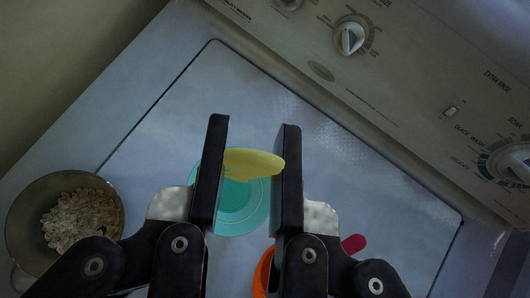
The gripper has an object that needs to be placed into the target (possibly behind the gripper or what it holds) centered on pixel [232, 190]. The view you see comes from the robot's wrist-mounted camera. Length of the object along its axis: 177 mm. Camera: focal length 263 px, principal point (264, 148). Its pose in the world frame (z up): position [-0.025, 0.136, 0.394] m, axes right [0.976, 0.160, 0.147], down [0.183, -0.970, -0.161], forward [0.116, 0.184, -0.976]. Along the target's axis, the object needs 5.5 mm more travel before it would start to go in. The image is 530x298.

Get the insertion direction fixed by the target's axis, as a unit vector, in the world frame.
[0.00, 0.00, -1.00]
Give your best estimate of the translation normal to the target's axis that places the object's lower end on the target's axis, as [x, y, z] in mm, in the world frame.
[-7.2, -9.4, 0.0]
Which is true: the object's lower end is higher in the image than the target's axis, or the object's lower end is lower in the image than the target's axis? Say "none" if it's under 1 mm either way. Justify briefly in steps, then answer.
Leading end at (241, 181), target at (232, 190)
Gap along the axis ≈ 5.5 mm
Pushed straight in, it lands at (241, 182)
Its miss has a component of 8.5 px toward the top of the picture
Scale that way ≈ 1.05 px/mm
Offset = 8.5 / 1.05 = 8.1 mm
So: Higher
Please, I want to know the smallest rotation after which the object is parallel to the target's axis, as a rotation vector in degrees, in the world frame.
[0, 1, 0]
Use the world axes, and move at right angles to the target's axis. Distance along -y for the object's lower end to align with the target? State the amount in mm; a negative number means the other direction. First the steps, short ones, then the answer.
Move right ≈ -8.6 mm, along [0.99, 0.16, 0.00]
Move toward the bottom of the picture ≈ 8.1 mm, along [0.16, -0.99, 0.00]
y: -8.6 × 0.16 + 8.1 × -0.99 = -9.4 mm
So: 9.4
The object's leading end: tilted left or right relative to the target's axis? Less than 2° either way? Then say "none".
none
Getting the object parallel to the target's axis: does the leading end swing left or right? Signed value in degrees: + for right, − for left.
-1
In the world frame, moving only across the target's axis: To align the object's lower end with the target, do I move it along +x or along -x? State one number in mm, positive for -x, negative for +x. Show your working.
Move right ≈ -8.6 mm, along [0.99, 0.16, 0.00]
Move toward the bottom of the picture ≈ 8.1 mm, along [0.16, -0.99, 0.00]
x: -8.6 × 0.99 + 8.1 × 0.16 = -7.2 mm
So: 7.2
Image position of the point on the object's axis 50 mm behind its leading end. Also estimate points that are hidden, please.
(244, 179)
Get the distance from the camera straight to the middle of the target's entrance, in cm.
25.8 cm
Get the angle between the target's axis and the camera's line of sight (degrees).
1°
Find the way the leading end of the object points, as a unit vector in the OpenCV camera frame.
[-0.13, 0.16, 0.98]
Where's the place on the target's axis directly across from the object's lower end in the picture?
(232, 190)
